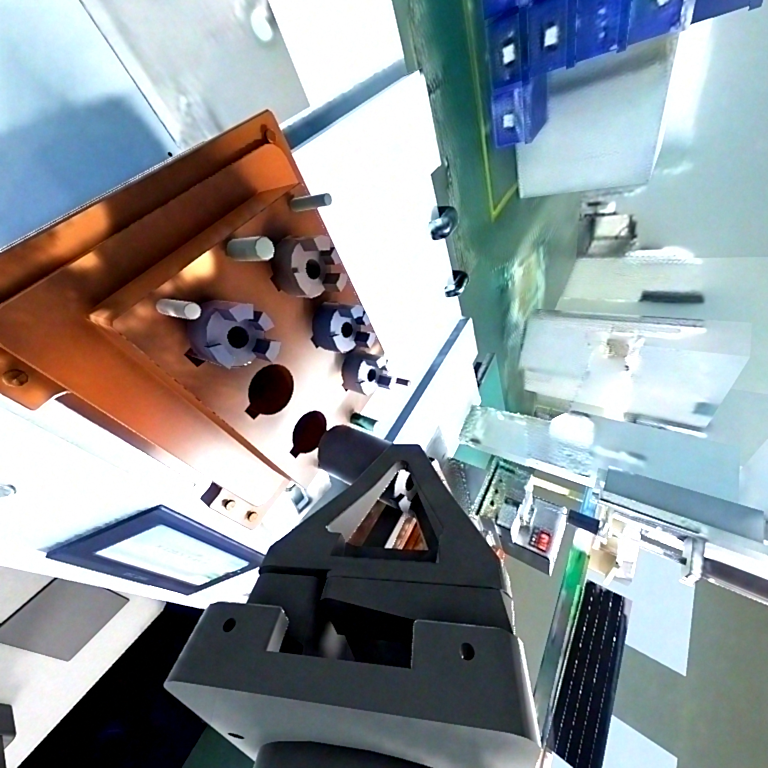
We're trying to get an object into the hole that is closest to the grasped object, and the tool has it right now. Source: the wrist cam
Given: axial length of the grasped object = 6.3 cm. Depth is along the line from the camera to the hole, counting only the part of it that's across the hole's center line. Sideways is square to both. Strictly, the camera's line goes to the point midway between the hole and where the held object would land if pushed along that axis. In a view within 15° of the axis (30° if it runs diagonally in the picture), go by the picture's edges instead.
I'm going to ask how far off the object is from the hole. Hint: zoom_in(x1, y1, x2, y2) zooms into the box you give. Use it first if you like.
zoom_in(210, 310, 450, 550)
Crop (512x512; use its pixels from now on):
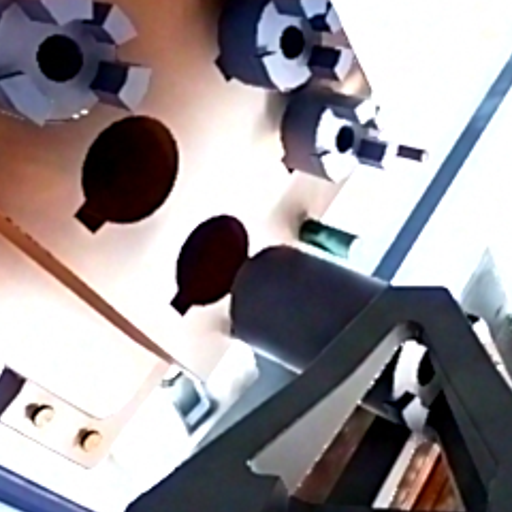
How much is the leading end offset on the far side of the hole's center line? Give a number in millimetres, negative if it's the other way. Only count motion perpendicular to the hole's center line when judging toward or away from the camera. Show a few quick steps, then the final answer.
Leading end at (267,292), hole at (210,266)
Gap along the axis ≈ 30.4 mm
Pushed straight in, it lands at (194,260)
Its miss has a component of 17.2 px closer to the camera
Scale that way ≈ 2.43 px/mm
Offset = 17.2 / 2.43 = 7.1 mm
Final answer: -7.1
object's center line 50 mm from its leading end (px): (422,361)
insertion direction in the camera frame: [-0.79, -0.20, 0.58]
